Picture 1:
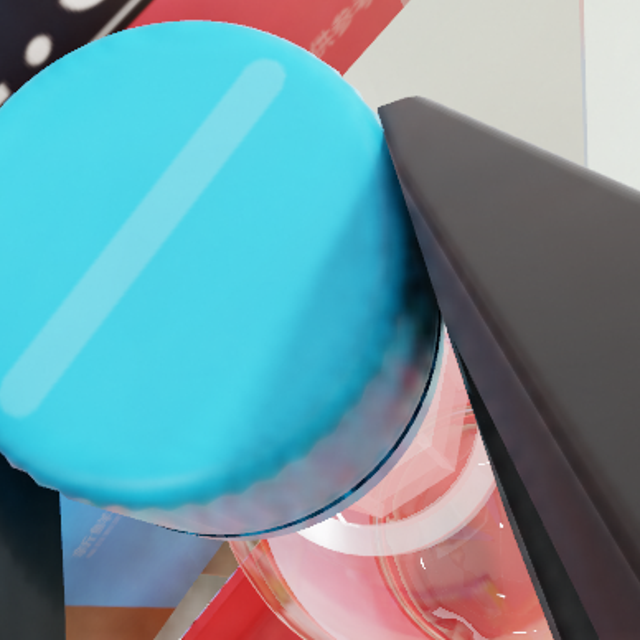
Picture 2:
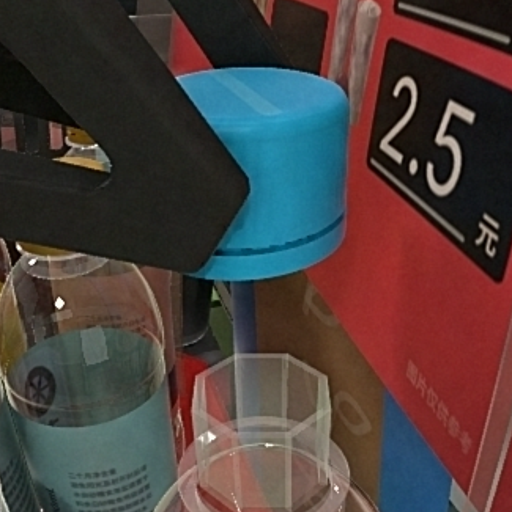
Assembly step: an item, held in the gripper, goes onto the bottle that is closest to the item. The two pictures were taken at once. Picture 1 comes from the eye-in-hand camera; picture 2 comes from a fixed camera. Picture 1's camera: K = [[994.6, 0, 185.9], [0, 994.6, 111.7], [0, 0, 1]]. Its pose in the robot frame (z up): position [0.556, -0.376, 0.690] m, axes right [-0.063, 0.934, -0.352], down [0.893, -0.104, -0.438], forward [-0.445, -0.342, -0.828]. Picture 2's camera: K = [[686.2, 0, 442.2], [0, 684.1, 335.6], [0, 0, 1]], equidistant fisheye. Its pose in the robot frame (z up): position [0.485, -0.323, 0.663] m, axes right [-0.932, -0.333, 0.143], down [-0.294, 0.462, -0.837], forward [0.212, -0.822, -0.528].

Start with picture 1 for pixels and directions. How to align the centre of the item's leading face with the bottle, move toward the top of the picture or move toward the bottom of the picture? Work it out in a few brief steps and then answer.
Leading end at [237, 321], bottle at [325, 369]
Gap along the axis ≈ 29.1 mm
Pushed straight on, it lands at [329, 400]
Its miss has a component of 31.1 px toward the bottom of the picture
Scale that way ≈ 10.31 px/mm
Offset = 31.1 / 10.31 = 3.0 mm
Answer: Up
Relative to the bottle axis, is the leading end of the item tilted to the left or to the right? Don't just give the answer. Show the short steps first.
Leading end at [237, 321]
20 mm back along its center line: [149, 232]
If it were straight, that would be at [128, 229]
The difference has a component of 20.9 px to the right
At about 16.45 px/mm, that's 20.9 / 16.45 = 1.3 mm
Its rear end leans asin(1.3 / 20) = 4° that way, so its leading end points to the left
Answer: Left
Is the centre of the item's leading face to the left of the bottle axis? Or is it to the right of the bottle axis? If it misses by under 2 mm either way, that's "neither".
neither
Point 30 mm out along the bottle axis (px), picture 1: [230, 278]
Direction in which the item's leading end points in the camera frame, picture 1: [0.29, 0.43, 0.85]
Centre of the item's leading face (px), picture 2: [243, 227]
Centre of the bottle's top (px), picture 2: [261, 392]
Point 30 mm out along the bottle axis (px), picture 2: [262, 225]
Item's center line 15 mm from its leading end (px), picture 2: [241, 128]
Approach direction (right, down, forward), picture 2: [-0.14, 0.84, 0.53]
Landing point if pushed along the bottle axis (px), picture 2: [245, 387]
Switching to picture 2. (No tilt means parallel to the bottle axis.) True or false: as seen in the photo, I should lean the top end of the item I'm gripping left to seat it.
False
